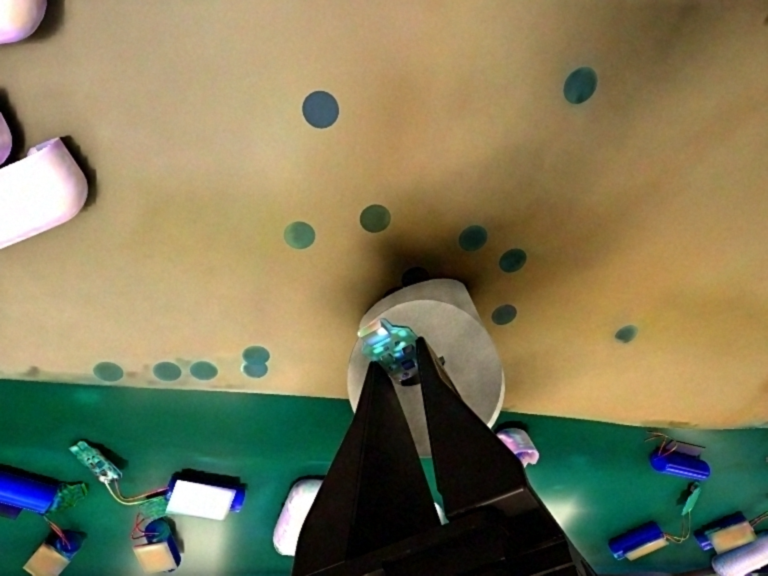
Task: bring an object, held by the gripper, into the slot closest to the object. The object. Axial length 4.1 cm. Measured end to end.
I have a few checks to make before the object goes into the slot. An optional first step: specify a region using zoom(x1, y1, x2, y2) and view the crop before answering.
zoom(350, 290, 490, 430)
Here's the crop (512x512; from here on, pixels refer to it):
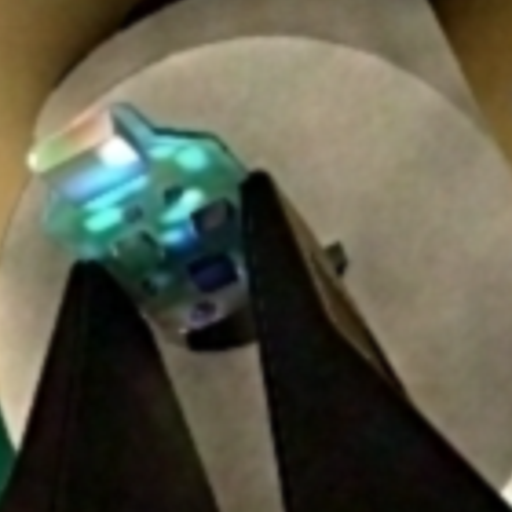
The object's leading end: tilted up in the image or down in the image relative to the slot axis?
down
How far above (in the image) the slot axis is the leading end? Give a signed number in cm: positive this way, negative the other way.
-0.19
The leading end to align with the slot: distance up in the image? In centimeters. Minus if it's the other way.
0.19
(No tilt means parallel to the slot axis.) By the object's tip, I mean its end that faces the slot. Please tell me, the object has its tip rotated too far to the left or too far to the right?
Too far to the right.
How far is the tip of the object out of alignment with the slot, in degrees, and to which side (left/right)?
14 degrees, right
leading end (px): (251, 302)
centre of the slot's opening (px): (258, 308)
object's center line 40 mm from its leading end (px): (73, 132)
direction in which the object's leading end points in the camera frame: [0.49, 0.54, 0.69]
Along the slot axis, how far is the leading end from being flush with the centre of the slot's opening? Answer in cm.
Unclear from nearly end-on: about 1.00 to 3.30 cm. A side view would help.
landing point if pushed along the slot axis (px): (284, 323)
